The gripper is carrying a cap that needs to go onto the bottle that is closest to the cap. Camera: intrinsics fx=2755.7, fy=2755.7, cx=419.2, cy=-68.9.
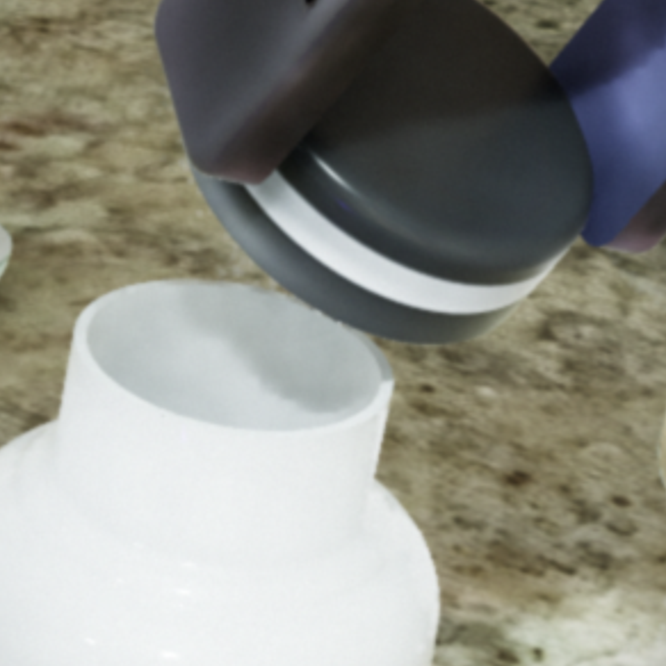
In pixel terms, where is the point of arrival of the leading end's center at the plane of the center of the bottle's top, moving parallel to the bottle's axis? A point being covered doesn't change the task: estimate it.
x=326, y=324
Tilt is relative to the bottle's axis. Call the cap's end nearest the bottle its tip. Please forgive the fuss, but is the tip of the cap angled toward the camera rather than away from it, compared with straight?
No
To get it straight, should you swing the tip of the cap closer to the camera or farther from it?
closer
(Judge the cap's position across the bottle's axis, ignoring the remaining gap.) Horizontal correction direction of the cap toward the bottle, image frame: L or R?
L
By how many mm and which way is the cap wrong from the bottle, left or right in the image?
8.4 mm right
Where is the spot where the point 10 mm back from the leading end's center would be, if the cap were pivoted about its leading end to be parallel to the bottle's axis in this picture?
x=374, y=91
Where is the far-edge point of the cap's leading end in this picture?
x=396, y=70
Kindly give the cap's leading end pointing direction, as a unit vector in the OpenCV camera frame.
[-0.51, 0.67, 0.53]
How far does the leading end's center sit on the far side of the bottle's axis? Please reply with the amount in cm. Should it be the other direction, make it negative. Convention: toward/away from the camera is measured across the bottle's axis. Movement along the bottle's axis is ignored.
1.04
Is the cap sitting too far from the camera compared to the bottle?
Yes
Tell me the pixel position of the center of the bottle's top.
x=234, y=354
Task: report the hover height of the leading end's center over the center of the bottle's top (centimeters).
1.58
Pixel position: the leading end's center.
x=355, y=183
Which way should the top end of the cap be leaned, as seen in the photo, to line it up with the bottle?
Left
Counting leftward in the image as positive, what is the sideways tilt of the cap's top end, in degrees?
-21.2°
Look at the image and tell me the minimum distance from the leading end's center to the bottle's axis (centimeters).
1.33
